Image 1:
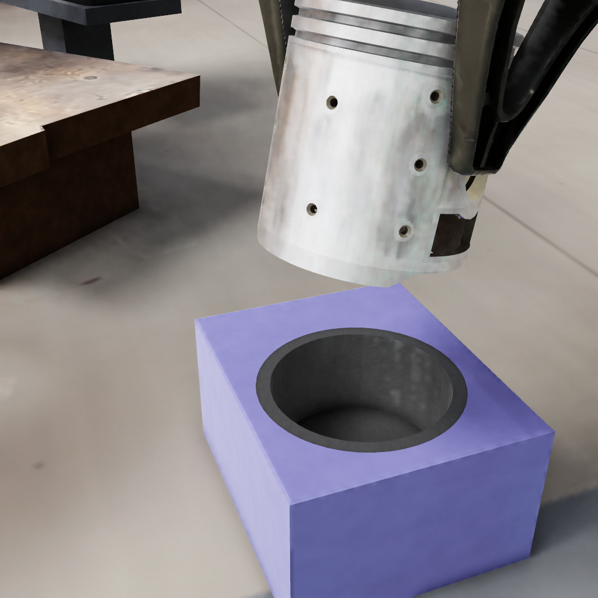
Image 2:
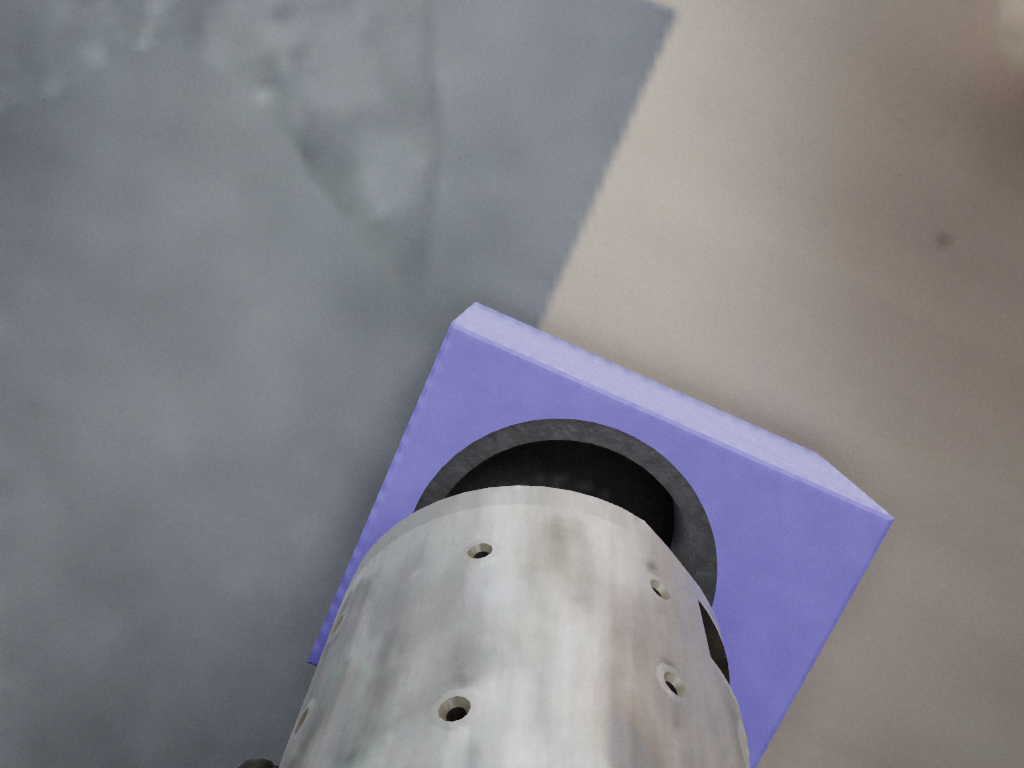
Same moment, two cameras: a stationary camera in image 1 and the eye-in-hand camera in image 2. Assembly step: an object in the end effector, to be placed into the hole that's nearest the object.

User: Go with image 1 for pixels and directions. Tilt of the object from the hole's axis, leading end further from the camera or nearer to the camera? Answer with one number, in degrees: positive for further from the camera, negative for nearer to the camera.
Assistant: -10
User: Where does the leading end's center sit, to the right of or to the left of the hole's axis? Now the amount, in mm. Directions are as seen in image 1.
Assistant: 2.1 mm left
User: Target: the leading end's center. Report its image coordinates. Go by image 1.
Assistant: (358, 251)
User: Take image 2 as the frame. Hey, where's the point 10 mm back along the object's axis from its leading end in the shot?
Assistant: (523, 701)
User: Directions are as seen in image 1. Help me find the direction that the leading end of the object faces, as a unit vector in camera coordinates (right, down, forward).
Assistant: [-0.17, 0.92, 0.34]
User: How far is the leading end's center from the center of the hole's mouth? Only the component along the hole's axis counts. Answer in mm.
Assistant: 48.7 mm
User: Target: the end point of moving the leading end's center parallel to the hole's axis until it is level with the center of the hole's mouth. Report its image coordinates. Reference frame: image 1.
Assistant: (352, 402)
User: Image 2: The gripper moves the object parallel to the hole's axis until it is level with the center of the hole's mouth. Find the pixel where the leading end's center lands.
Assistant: (535, 529)
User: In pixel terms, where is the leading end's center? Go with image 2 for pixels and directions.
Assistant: (527, 648)
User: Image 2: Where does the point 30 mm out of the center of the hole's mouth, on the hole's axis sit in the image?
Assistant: (559, 643)
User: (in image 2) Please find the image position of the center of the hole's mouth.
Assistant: (558, 571)
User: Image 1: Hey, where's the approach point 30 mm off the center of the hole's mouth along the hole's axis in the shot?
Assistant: (364, 296)
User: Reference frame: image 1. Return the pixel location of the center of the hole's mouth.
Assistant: (360, 382)
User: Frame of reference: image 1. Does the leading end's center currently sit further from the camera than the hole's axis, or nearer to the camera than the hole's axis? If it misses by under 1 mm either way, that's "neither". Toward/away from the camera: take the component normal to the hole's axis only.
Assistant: nearer
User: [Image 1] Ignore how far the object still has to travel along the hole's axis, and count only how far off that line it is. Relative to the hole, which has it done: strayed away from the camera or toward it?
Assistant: toward
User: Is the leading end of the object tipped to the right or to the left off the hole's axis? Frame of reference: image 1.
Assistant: left
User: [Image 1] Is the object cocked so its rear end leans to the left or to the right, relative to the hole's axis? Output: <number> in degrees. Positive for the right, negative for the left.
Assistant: +9
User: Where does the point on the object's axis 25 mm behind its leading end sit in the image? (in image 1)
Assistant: (379, 156)
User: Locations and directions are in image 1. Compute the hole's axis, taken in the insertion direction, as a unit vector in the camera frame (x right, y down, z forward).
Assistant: [0.00, 0.87, 0.49]
